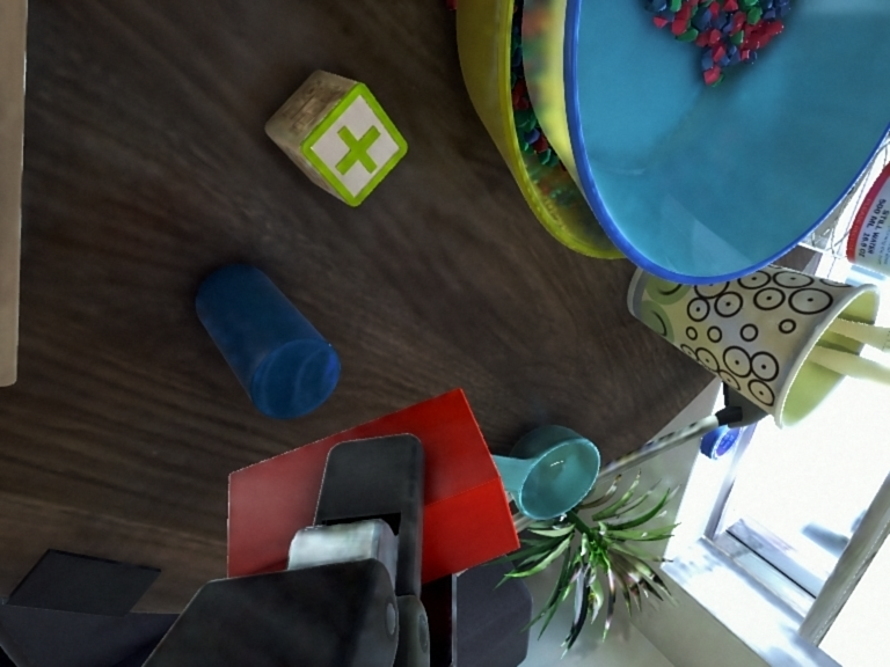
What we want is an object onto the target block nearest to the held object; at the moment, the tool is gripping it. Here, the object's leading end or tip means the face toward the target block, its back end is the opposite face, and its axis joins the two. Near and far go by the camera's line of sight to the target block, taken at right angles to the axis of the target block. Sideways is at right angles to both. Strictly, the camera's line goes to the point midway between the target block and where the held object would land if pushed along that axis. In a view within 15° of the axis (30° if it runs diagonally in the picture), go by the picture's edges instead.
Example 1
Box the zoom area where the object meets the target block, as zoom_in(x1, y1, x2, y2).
zoom_in(210, 327, 550, 667)
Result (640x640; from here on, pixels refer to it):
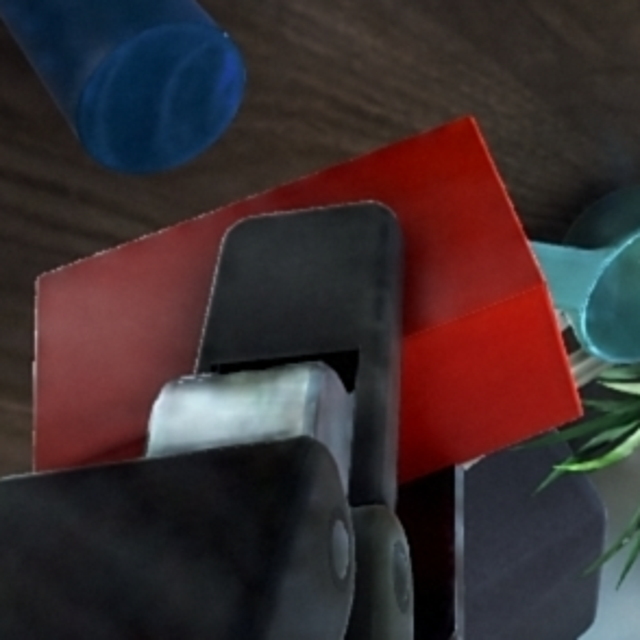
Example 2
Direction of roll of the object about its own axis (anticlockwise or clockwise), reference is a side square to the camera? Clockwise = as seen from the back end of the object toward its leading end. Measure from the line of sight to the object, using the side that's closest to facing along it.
Anticlockwise
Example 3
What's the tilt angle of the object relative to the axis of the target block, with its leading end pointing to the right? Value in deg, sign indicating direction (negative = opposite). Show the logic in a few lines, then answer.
Leading end at [291, 260]
10 mm back along its center line: [303, 316]
If it were straight, that would be at [327, 305]
The difference has a component of 25.2 px to the left
At about 7.81 px/mm, that's 25.2 / 7.81 = 3.2 mm
Its back end leans asin(3.2 / 10) = 19° that way, so its leading end points to the right
=> +19
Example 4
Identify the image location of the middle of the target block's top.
[165, 101]
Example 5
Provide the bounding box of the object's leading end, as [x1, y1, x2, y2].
[34, 110, 513, 396]
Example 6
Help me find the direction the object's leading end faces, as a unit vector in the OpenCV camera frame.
[-0.27, -0.57, 0.78]
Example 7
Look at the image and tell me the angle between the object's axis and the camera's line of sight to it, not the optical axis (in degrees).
48°
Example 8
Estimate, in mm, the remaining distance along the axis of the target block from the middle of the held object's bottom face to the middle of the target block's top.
43.7 mm
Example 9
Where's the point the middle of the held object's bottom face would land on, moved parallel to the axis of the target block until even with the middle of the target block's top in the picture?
[165, 100]
